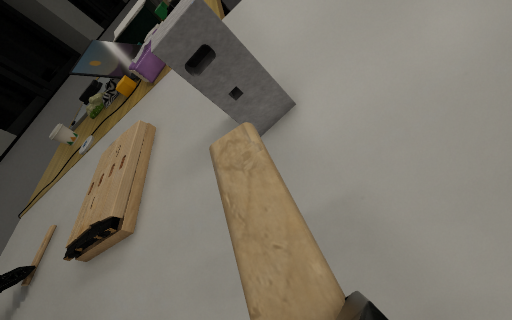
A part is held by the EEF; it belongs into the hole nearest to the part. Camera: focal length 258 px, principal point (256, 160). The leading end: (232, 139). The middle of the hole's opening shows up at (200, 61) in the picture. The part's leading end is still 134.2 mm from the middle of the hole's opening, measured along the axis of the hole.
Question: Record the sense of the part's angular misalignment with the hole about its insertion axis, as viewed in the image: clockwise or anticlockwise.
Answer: clockwise

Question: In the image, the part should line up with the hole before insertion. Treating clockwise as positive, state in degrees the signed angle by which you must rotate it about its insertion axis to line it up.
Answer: -12°

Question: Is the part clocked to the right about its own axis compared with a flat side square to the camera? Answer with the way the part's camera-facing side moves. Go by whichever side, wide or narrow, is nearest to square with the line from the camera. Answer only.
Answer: no

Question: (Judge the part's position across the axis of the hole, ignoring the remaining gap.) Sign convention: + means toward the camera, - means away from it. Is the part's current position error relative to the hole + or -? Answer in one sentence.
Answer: The error is +.

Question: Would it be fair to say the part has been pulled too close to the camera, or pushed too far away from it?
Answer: pulled
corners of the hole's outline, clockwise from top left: (204, 41), (218, 54), (196, 79), (182, 67)
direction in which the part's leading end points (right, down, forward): [-0.27, -0.60, 0.75]
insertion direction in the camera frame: [-0.29, -0.61, 0.73]
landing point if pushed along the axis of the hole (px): (197, 53)
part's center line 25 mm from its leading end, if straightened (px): (246, 173)
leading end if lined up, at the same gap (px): (236, 149)
